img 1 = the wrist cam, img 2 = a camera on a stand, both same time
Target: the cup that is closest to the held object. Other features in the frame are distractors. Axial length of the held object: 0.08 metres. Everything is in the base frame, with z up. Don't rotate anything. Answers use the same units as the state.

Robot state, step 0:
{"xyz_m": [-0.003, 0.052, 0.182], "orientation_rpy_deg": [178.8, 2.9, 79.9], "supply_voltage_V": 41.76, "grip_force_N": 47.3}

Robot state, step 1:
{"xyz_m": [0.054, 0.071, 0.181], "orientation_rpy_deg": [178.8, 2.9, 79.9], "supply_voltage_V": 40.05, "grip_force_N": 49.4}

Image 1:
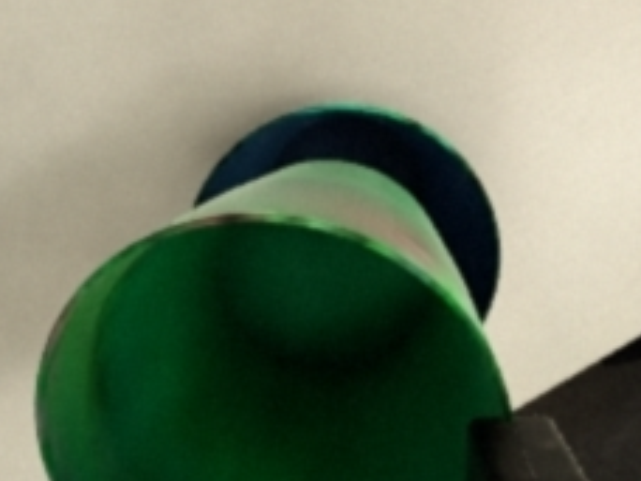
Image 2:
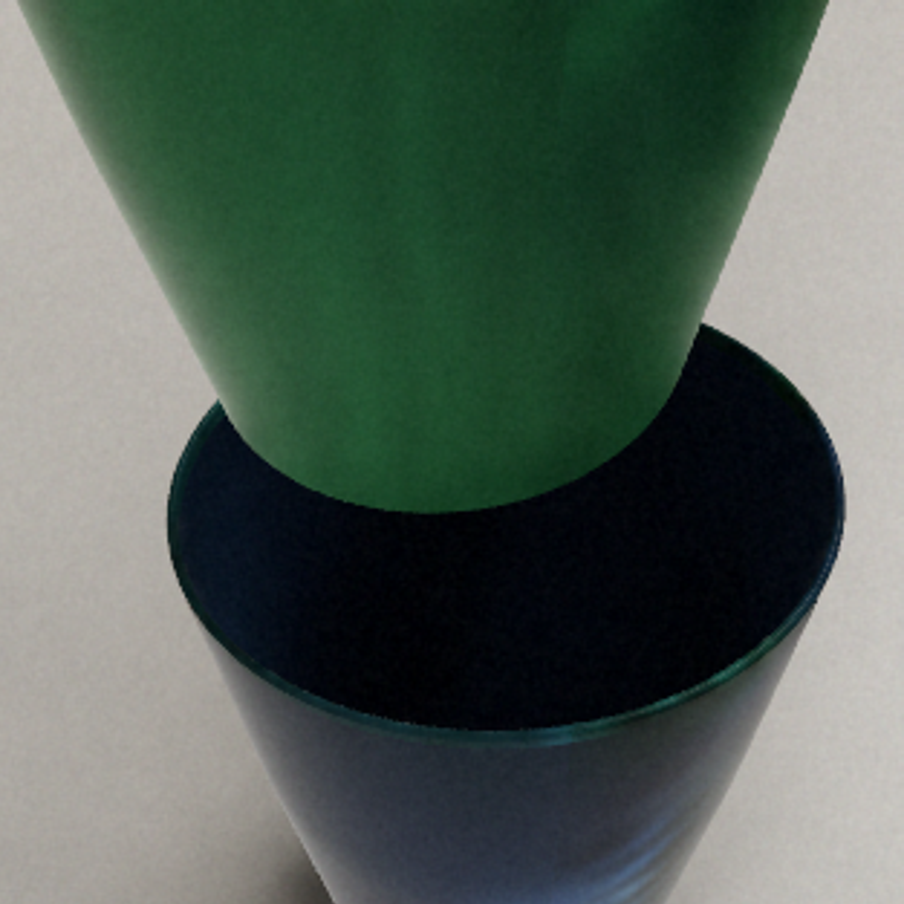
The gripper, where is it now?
[0.054, 0.071, 0.181]

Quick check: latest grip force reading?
49.4 N

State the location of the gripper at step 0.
[-0.003, 0.052, 0.182]

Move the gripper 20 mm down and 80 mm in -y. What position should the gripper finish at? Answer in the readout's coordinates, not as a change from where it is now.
[0.054, -0.009, 0.161]
